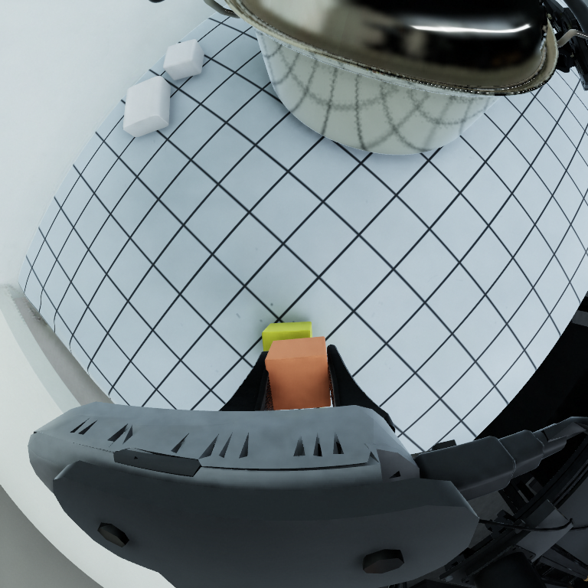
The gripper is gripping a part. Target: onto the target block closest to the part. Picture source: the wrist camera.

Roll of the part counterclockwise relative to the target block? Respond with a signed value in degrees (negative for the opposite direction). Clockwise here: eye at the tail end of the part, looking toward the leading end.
3
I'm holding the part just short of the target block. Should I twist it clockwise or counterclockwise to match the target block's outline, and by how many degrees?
Clockwise, 3 degrees.
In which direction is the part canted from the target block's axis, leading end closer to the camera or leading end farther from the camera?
Closer
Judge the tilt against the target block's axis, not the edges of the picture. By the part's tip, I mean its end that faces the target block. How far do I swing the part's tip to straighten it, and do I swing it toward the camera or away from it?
4°, away from the camera
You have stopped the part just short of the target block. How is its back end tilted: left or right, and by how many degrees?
Right, 3°
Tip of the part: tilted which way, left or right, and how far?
3° to the left
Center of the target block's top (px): [287, 355]
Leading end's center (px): [301, 361]
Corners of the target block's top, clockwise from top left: [261, 332], [310, 330], [312, 377], [265, 378]
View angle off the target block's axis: 18°
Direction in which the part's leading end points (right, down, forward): [0.07, -0.17, 0.98]
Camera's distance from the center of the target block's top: 20.2 cm
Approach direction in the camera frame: [0.09, -0.09, 0.99]
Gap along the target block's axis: 8.7 mm
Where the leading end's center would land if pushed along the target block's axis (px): [302, 357]
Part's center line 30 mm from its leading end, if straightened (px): [297, 378]
